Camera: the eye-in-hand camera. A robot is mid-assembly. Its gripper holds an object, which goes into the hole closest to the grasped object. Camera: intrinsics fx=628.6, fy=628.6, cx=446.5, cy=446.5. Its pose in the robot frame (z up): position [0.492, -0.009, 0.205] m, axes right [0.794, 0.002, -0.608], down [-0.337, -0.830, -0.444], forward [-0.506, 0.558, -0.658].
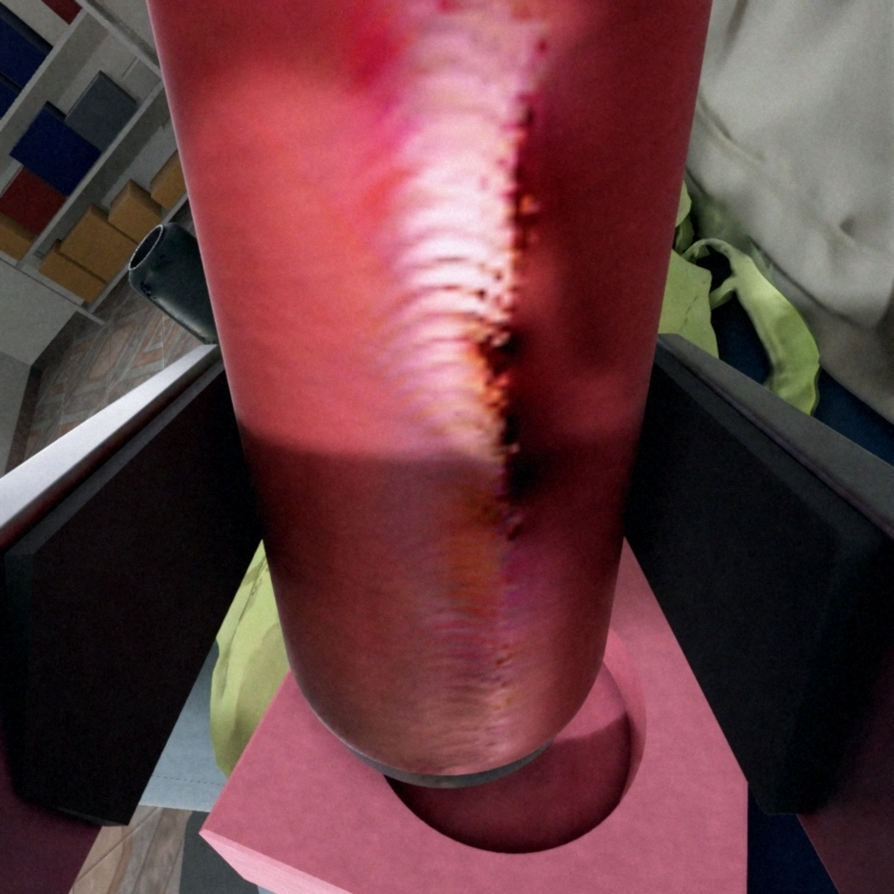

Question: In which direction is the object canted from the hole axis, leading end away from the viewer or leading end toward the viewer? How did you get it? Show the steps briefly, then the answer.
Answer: Leading end at [446, 651]
50 mm back along its center line: [443, 457]
If it were straight, that would be at [451, 481]
The difference has a component of 24.1 px away from the viewer
At about 5.19 px/mm, that's 24.1 / 5.19 = 4.6 mm
Its back end leans asin(4.6 / 50) = 5° that way, so its leading end points toward the viewer
So: Toward
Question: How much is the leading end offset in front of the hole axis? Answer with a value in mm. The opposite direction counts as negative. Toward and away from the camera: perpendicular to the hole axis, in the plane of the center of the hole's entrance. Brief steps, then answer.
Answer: Leading end at [446, 651], hole at [504, 691]
Gap along the axis ≈ 11.9 mm
Pushed straight in, it lands at [446, 677]
Its miss has a component of 5.8 px away from the viewer
Scale that way ≈ 4.68 px/mm
Offset = 5.8 / 4.68 = 1.2 mm
So: -1.2
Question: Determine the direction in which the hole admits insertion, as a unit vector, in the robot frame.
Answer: [-0.61, -0.19, -0.77]
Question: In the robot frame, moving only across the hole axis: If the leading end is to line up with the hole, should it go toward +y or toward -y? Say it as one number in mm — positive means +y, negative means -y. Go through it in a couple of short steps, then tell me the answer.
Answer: Move to the right ≈ 12.2 mm, along [0.80, -0.13, -0.59]
Move away from the viewer ≈ -1.2 mm, along [-0.01, 0.97, -0.23]
y: 12.2 × -0.13 + -1.2 × 0.97 = -2.8 mm
So: -2.8
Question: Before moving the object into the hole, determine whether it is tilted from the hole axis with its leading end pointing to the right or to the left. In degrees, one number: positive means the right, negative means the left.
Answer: 2
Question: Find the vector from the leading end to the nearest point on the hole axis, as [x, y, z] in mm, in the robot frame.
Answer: [9.8, -2.7, -7.0]
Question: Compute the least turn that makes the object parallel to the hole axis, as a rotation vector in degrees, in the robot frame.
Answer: [4, 1, -4]
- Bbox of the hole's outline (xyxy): [365, 572, 646, 853]
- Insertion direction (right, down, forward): [-0.01, 0.70, 0.71]
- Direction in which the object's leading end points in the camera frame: [0.01, 0.77, 0.64]
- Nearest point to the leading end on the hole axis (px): [508, 664]
